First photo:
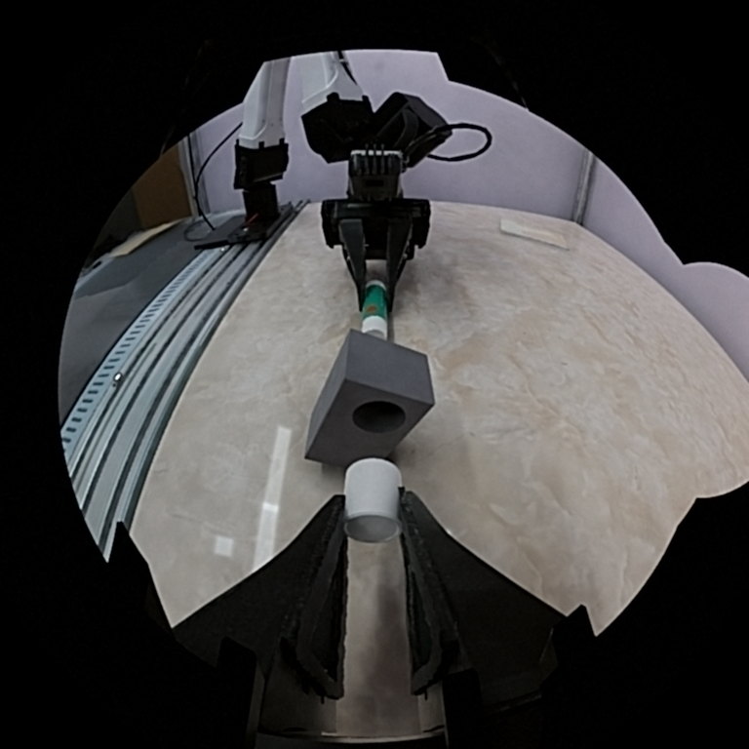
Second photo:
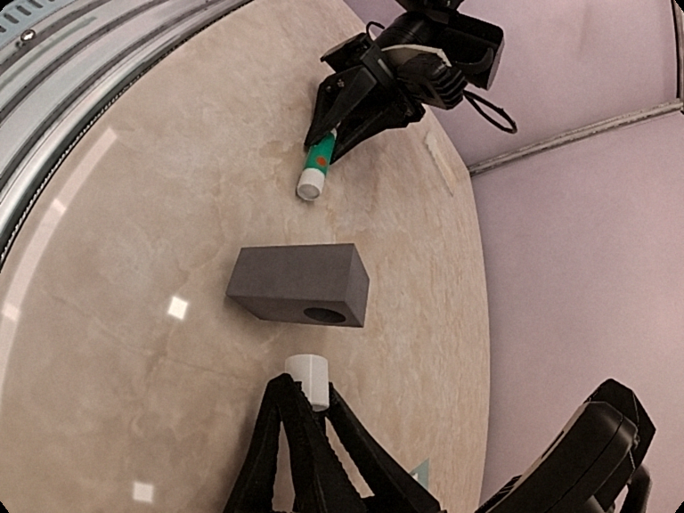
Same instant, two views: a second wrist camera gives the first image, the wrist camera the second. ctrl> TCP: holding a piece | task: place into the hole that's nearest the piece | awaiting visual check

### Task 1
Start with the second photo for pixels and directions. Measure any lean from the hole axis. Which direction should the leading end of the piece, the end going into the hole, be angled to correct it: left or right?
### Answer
right

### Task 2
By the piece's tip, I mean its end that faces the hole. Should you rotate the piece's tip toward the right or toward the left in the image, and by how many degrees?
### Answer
Toward the right, 10°

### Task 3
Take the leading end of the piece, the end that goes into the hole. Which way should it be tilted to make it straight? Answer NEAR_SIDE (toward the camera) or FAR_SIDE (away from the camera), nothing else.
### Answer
NEAR_SIDE

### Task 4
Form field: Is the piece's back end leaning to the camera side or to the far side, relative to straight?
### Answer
The back end leans 13° to the camera side.

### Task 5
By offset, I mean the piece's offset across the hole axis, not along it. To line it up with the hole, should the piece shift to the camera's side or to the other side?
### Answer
the camera's side

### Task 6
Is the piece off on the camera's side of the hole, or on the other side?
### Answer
the other side
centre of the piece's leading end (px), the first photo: (373, 477)
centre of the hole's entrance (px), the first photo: (379, 418)
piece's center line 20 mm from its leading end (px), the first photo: (371, 524)
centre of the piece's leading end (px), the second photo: (306, 362)
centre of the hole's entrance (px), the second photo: (324, 315)
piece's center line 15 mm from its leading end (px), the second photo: (306, 393)
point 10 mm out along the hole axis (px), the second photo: (320, 335)
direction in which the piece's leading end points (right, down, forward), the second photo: [-0.06, -0.75, 0.66]
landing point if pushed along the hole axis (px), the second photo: (315, 315)
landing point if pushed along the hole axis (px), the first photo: (374, 424)
